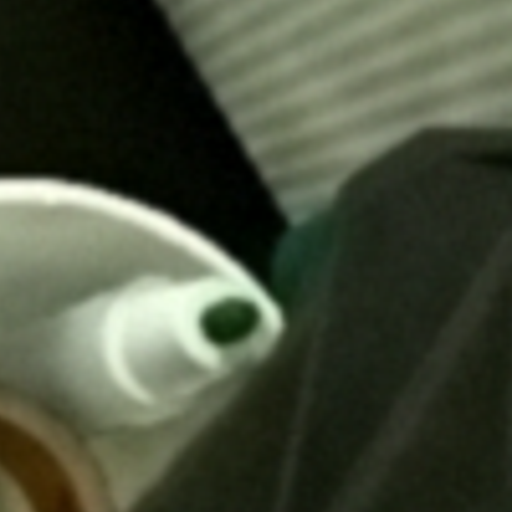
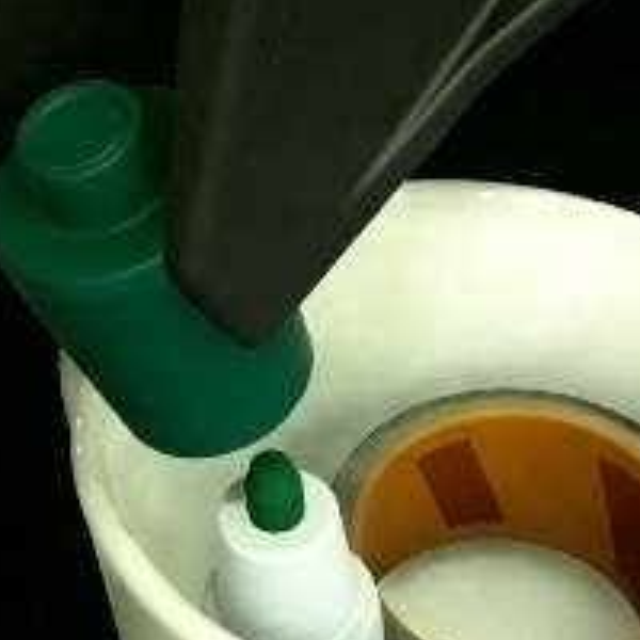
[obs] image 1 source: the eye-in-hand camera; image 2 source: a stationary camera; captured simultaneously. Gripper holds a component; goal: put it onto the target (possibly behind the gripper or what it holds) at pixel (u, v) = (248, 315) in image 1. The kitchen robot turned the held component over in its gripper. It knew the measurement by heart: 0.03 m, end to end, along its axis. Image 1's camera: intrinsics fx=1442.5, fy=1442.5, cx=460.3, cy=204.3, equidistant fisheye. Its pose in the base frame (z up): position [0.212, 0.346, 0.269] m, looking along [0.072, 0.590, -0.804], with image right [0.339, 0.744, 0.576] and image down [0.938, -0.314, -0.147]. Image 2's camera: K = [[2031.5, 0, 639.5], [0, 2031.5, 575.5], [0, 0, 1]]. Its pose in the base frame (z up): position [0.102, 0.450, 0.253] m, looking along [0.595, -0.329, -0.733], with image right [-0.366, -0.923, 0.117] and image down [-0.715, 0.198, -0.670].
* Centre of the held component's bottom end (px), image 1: (327, 296)
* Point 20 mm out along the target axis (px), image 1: (338, 299)
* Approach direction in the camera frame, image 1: [-0.58, 0.15, 0.80]
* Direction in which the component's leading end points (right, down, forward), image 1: [-0.75, 0.34, 0.57]
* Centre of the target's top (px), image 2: (271, 460)
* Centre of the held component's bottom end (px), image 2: (217, 376)
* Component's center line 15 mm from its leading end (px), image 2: (151, 264)
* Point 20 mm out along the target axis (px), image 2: (267, 284)
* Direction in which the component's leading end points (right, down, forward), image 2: [0.16, 0.49, 0.86]
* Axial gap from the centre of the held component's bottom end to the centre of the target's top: 11 mm
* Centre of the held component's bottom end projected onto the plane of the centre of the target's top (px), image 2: (221, 465)
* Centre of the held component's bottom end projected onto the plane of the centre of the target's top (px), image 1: (281, 305)

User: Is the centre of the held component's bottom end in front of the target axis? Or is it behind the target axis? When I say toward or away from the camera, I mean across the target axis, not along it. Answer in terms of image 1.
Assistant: Behind

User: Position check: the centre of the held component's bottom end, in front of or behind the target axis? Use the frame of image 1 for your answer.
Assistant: Behind

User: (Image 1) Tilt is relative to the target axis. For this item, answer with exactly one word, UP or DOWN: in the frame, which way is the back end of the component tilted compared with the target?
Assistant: UP

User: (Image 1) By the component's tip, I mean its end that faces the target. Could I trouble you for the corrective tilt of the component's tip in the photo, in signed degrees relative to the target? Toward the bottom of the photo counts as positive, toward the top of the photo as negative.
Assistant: -9.6°

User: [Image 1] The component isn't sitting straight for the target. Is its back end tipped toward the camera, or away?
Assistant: Away

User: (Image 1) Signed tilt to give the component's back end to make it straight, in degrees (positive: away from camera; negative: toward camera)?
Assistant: -17.9°
